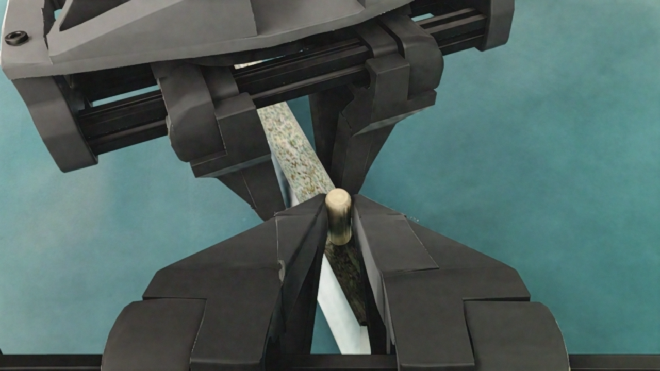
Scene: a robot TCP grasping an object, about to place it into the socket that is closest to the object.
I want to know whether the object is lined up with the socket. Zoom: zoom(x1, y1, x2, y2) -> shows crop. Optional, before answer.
zoom(280, 170, 390, 280)
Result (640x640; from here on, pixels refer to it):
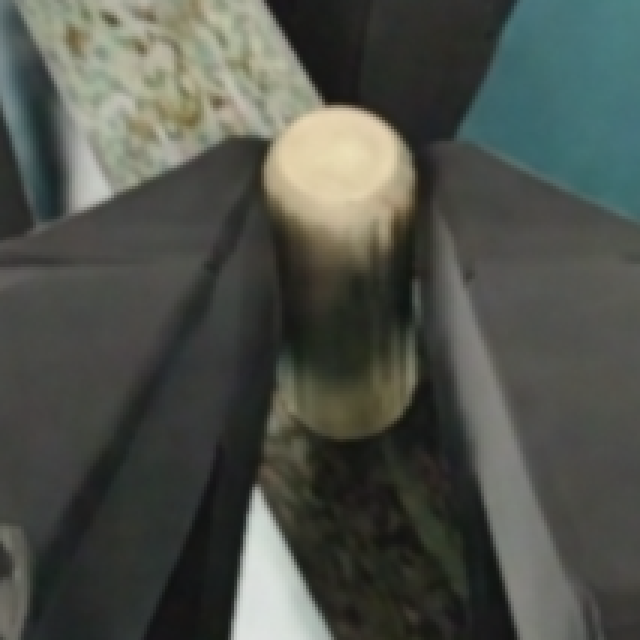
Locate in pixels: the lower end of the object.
[346, 396]
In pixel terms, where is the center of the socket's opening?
[345, 383]
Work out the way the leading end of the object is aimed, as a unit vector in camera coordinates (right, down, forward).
[0.03, 0.61, 0.79]
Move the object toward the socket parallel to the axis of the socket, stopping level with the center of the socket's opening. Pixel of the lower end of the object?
[348, 424]
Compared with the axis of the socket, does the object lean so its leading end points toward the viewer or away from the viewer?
away
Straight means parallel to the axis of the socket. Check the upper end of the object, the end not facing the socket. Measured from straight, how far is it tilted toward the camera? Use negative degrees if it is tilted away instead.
6°
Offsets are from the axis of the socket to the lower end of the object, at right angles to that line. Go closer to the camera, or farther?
Farther.
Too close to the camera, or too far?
Too close.
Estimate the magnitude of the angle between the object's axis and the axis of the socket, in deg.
6
